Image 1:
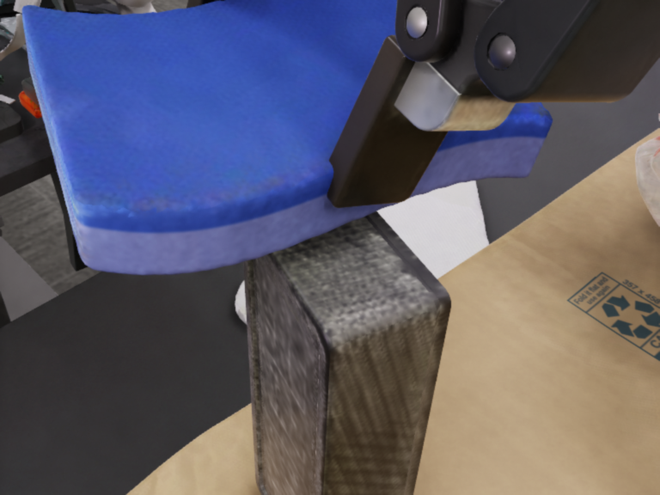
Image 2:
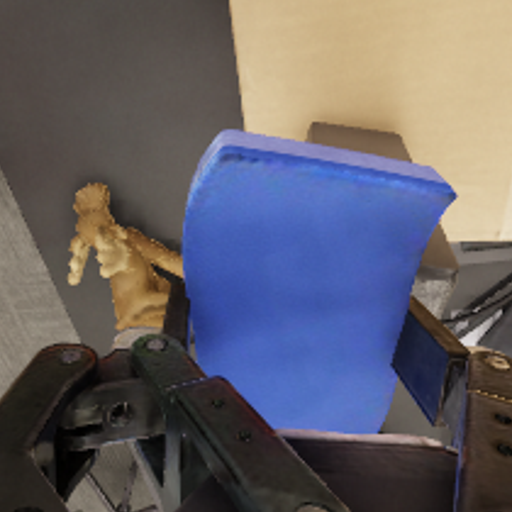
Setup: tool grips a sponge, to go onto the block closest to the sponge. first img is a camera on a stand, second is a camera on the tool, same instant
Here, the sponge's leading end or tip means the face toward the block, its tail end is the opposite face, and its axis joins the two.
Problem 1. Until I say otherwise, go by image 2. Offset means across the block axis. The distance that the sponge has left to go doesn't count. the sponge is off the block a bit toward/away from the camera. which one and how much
toward, 10 mm
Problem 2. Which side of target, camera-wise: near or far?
Near.
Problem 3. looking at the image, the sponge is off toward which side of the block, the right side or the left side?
the left side
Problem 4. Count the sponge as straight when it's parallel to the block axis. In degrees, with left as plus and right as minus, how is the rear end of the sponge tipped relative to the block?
-8.8°
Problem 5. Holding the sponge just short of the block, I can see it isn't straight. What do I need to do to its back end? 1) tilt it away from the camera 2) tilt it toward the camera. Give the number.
1
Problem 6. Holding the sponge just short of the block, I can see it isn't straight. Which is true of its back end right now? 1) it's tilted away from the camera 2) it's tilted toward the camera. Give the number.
2
